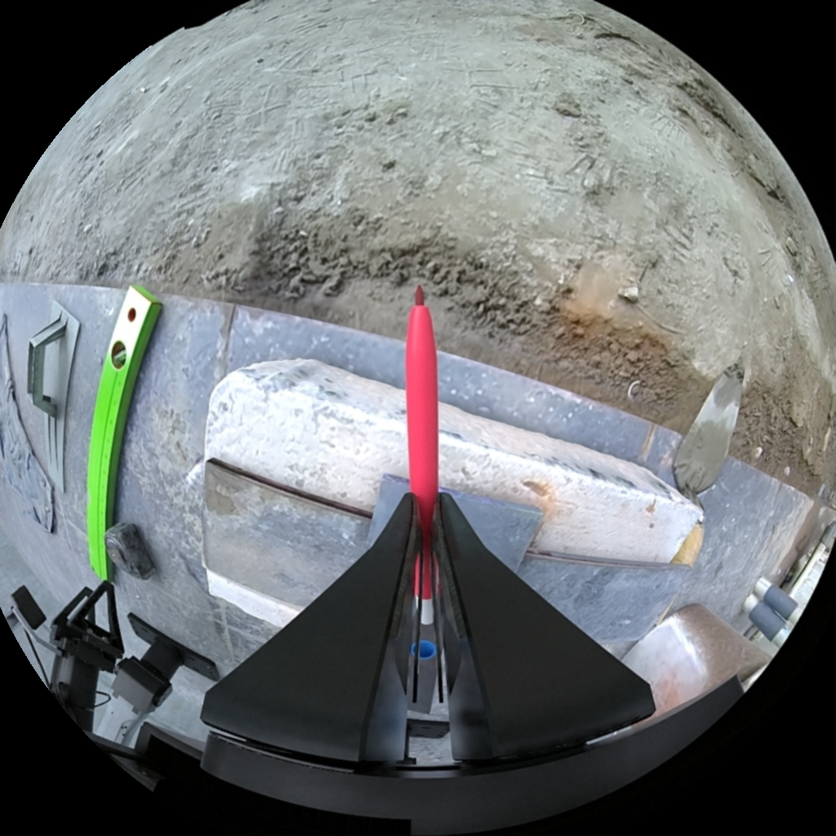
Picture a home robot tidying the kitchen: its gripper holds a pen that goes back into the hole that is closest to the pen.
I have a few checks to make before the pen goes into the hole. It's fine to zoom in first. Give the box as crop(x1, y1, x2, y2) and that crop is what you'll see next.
crop(370, 580, 480, 690)
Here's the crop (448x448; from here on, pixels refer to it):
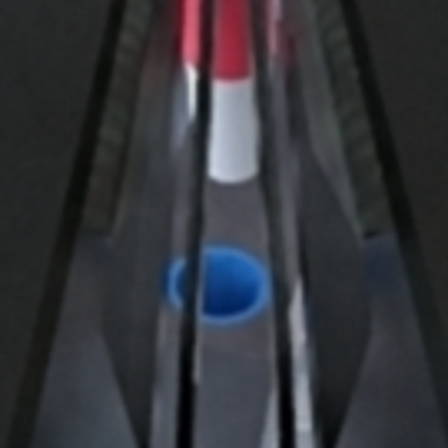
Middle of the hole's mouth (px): [218, 284]
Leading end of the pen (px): [231, 158]
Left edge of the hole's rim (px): [175, 280]
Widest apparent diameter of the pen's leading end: 72 px
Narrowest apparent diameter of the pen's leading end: 55 px
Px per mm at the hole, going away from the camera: 6.5
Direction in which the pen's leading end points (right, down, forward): [0.03, 0.94, 0.33]
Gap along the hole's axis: 17.0 mm
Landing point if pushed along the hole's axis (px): [221, 247]
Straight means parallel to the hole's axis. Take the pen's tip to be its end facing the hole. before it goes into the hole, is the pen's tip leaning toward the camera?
no
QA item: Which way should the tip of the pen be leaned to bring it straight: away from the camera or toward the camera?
The tip should be leaned 8° toward the camera.
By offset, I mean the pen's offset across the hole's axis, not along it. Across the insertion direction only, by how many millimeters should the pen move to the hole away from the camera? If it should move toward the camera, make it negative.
-5.8 mm
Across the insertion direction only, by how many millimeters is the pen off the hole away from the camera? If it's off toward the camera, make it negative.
+5.8 mm
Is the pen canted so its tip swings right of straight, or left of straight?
Right
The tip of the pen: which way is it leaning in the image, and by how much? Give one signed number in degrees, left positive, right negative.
-3°
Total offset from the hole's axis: 5.8 mm
